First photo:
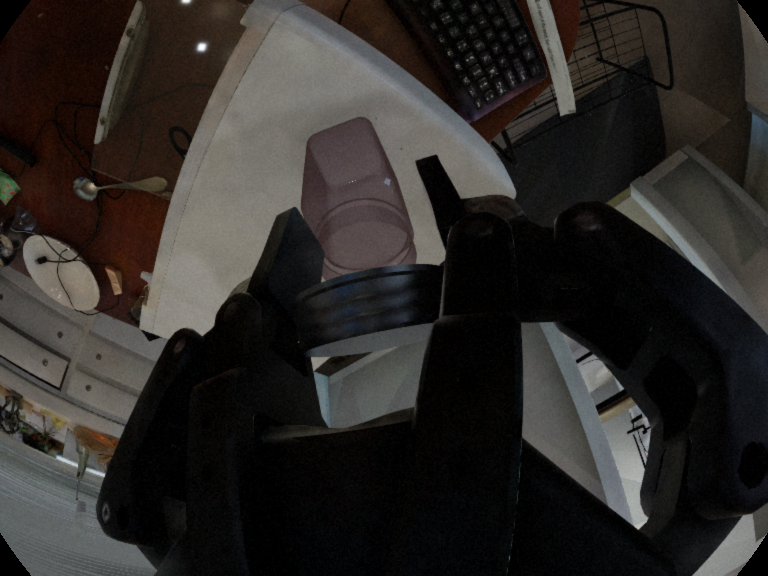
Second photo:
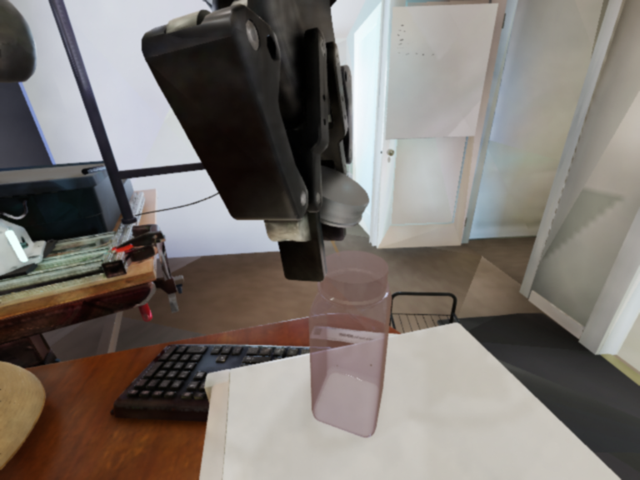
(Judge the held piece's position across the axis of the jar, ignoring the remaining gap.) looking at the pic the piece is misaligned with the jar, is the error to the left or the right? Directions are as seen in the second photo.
to the left

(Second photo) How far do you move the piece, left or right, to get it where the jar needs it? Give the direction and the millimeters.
15.8 mm right

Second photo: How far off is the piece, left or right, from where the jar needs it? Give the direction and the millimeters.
15.8 mm left

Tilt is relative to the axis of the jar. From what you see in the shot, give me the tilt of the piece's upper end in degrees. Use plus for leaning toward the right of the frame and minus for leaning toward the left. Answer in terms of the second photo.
23°

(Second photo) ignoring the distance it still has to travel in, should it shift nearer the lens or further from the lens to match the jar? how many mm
nearer the lens, 10.0 mm

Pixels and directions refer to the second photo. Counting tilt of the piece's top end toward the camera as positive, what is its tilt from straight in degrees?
11°

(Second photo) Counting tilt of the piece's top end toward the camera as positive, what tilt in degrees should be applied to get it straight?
-11°
